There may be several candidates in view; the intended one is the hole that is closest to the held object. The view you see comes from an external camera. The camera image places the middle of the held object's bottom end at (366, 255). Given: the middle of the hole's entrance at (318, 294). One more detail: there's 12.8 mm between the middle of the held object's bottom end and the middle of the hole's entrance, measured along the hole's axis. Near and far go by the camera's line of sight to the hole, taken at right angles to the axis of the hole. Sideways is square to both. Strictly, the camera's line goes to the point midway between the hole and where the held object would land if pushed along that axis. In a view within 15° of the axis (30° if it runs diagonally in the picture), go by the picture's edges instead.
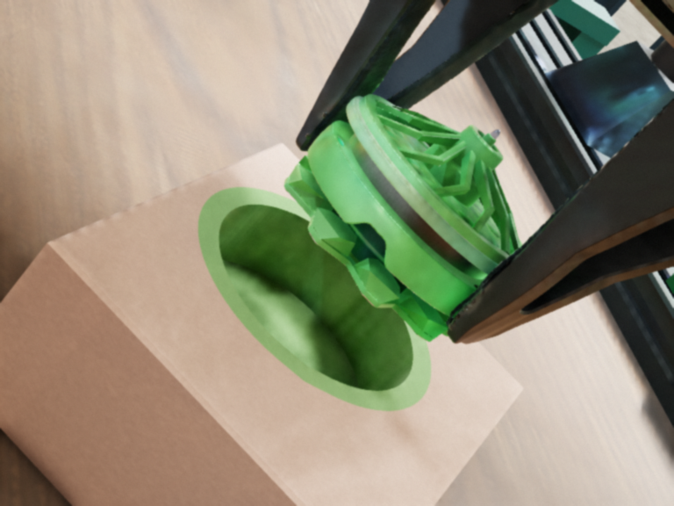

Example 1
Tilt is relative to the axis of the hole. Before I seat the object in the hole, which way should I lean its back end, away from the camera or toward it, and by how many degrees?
Toward the camera, by 11 degrees.
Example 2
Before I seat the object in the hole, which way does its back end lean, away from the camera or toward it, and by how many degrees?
Away from the camera, by 11 degrees.
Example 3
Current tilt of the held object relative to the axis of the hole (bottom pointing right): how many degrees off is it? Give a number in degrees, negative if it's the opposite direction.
-3
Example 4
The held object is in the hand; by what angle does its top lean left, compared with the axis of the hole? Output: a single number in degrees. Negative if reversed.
-3
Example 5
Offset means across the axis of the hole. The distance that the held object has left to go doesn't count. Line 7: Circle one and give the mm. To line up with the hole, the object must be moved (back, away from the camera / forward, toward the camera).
Forward, toward the camera, 3.6 mm
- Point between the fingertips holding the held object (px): (380, 242)
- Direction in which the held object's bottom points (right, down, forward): [-0.70, 0.66, 0.27]
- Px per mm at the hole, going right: 4.7
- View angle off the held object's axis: 75°
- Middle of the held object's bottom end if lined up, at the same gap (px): (355, 255)
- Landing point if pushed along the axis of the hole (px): (330, 294)
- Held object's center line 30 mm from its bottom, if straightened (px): (458, 158)
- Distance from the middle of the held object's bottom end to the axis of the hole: 4.0 mm
